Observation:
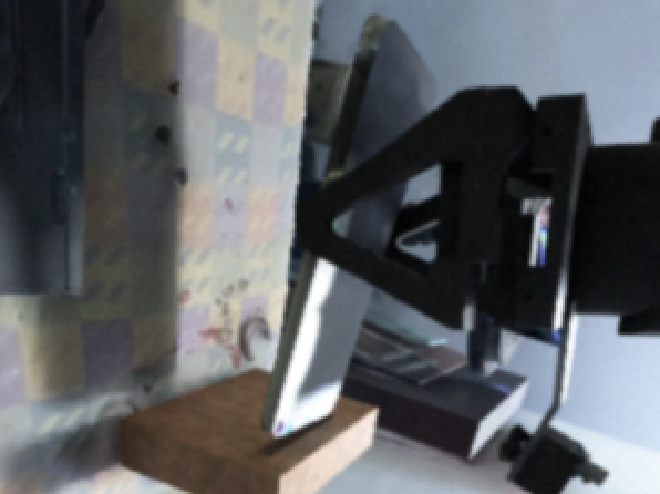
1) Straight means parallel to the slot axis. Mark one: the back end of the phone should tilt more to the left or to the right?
left

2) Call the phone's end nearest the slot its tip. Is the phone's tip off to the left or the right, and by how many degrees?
The left, 9°
